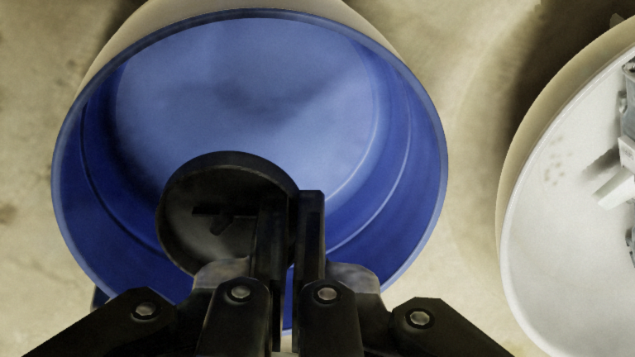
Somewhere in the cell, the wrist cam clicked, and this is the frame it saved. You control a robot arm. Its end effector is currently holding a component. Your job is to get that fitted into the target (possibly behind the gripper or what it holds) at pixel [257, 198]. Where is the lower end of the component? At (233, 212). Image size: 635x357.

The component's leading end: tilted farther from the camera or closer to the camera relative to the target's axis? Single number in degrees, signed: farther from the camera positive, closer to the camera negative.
+2
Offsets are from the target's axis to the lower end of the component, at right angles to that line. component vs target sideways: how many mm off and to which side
6.6 mm, left
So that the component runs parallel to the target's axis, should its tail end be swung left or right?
Right
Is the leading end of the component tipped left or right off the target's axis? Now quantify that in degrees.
8° right
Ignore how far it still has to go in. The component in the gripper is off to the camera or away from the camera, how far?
To the camera, 0.8 mm.
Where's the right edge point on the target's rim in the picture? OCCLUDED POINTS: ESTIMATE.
(440, 180)
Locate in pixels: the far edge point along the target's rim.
(268, 333)
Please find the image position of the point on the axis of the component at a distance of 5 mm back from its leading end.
(231, 223)
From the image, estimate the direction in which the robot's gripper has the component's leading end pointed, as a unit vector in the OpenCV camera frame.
[0.01, -0.52, 0.85]
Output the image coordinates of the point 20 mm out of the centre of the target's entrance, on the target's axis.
(262, 243)
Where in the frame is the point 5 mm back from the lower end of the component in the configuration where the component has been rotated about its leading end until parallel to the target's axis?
(234, 223)
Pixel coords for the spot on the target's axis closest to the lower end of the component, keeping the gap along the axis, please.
(258, 212)
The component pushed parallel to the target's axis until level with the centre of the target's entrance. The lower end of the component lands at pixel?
(232, 198)
